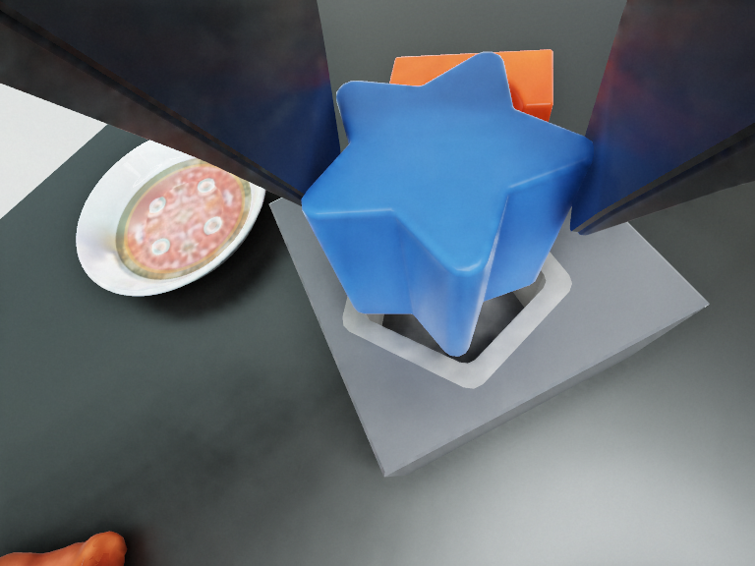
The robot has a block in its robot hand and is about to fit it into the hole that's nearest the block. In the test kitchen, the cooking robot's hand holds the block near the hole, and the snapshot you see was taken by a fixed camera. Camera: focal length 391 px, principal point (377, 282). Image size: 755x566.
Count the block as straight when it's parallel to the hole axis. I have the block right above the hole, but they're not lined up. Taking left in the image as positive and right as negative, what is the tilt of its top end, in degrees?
-2°
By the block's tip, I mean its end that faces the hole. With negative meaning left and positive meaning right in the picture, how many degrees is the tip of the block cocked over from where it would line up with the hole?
-2°
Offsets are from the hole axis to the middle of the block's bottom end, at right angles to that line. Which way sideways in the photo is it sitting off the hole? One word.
left
